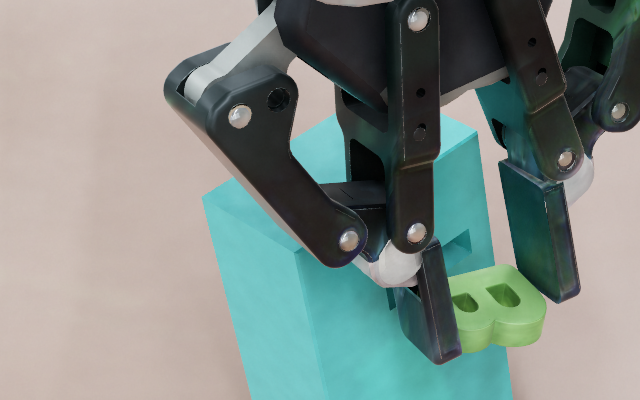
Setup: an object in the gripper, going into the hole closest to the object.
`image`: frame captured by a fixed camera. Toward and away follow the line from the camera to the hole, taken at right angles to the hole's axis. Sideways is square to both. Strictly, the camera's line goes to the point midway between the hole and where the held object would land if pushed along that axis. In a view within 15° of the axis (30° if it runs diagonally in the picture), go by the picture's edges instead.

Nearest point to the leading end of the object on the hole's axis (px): [463, 288]
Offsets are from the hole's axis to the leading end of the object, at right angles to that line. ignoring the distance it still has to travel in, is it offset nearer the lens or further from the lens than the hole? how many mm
nearer the lens, 1.8 mm
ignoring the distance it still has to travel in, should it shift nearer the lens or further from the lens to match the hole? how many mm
further from the lens, 1.8 mm
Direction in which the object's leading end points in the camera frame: [-0.46, -0.55, 0.70]
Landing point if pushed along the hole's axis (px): [426, 266]
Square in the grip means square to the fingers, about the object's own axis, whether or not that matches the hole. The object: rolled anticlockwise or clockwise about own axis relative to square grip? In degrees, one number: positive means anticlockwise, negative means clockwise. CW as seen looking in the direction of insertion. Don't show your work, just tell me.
-13.3
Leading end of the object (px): [460, 285]
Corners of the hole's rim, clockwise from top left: [385, 286], [468, 228], [472, 252], [389, 311]
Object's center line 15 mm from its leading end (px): [489, 317]
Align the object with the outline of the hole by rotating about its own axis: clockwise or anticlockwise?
Anticlockwise
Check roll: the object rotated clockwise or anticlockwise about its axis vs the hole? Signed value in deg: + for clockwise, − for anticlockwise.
12.8
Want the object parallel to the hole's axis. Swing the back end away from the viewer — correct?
Yes
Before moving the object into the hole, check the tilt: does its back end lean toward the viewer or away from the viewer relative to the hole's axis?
Toward
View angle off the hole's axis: 52.1°
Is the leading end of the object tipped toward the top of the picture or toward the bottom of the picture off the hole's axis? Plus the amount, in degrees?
14.5° up
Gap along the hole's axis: 13.2 mm
